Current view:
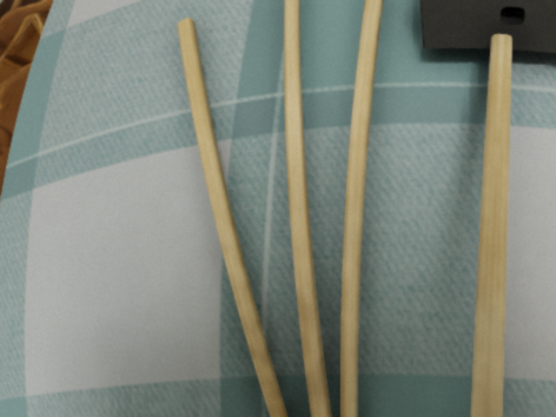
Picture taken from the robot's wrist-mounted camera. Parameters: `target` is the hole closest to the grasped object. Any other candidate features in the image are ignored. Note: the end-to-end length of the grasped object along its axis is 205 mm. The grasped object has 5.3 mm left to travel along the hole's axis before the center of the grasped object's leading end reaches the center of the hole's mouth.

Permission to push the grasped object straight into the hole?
Not yet. Swing the grasped object's rear end 3° away from the camera, pivoting on its leading end. Move the grasped object 3 mm right and 5 mm towards the camera. Then push it straight in.
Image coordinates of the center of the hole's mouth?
(512, 15)
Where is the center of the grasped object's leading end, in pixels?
(501, 40)
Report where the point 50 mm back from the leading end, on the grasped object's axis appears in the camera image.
(496, 160)
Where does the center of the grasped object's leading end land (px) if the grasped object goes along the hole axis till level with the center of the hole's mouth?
(501, 31)
